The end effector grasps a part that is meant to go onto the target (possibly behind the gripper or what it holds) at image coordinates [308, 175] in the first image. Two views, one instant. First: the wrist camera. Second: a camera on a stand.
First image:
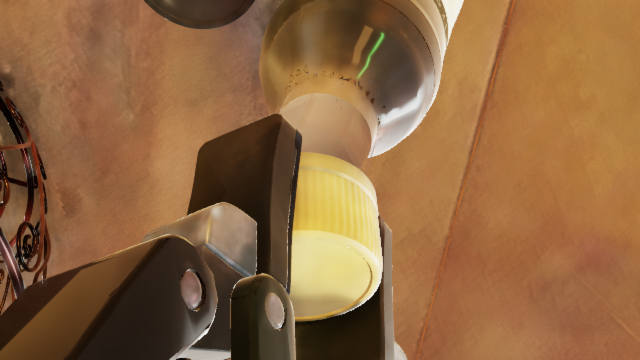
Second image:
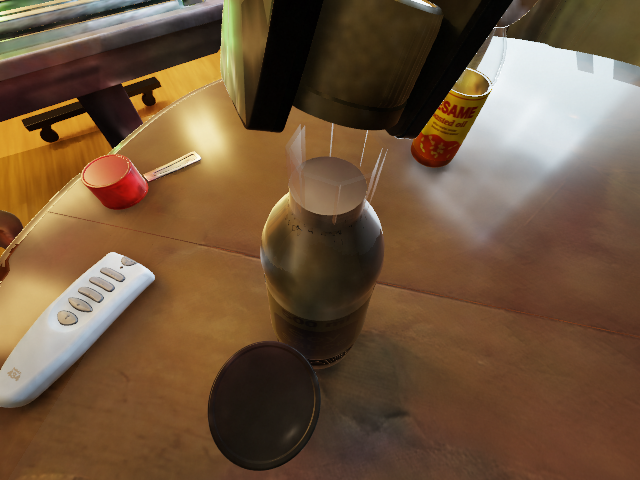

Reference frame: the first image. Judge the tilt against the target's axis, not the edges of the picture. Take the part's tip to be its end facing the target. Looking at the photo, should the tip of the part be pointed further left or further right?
It should be pointed further right.

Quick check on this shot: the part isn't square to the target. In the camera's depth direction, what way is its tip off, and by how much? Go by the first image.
Toward the camera, 9°

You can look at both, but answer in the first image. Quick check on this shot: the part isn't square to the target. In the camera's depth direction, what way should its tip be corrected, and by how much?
Away from the camera, 9°

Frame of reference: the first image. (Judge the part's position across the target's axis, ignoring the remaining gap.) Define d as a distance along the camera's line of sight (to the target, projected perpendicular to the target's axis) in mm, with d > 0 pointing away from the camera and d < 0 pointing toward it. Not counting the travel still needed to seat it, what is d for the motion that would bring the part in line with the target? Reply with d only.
2.5

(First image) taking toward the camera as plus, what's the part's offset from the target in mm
+2.5 mm

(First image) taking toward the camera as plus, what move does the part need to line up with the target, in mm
-2.5 mm
